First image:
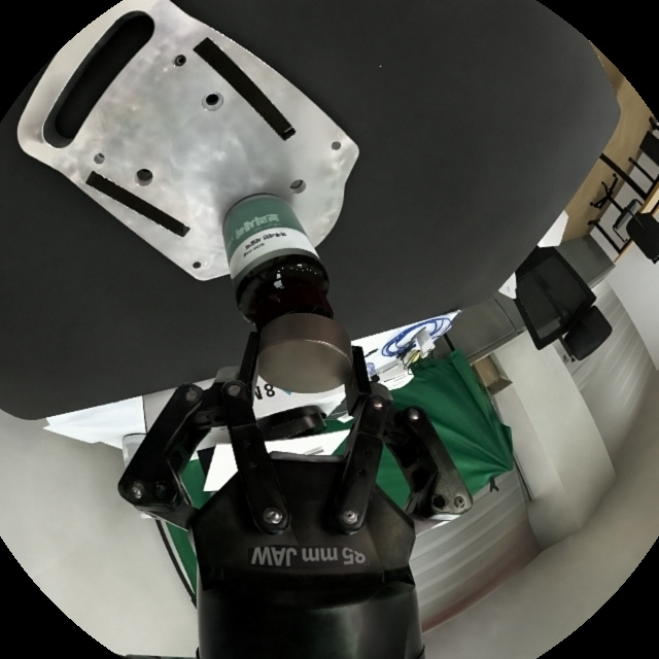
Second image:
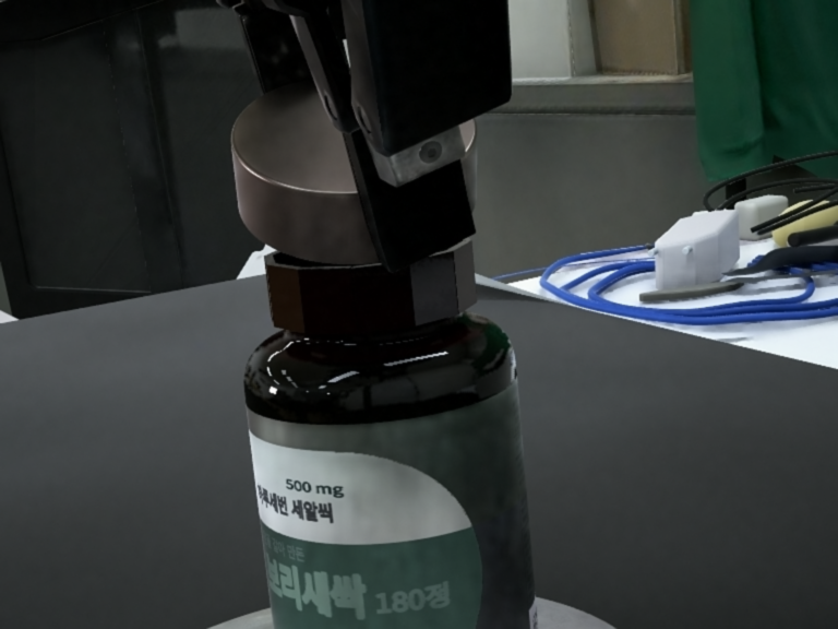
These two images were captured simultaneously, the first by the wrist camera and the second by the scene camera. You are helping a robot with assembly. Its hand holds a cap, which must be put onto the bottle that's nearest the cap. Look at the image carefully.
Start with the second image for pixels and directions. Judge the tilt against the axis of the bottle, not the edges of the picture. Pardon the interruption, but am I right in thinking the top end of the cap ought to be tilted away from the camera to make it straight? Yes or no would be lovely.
Yes
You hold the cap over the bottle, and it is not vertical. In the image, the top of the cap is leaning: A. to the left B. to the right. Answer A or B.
B
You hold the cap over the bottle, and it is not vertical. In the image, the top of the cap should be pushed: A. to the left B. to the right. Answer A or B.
A
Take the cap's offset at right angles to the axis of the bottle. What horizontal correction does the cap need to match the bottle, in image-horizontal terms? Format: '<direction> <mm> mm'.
right 1 mm
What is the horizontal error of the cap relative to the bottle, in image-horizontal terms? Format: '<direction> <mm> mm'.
left 1 mm
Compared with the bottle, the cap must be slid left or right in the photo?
Right
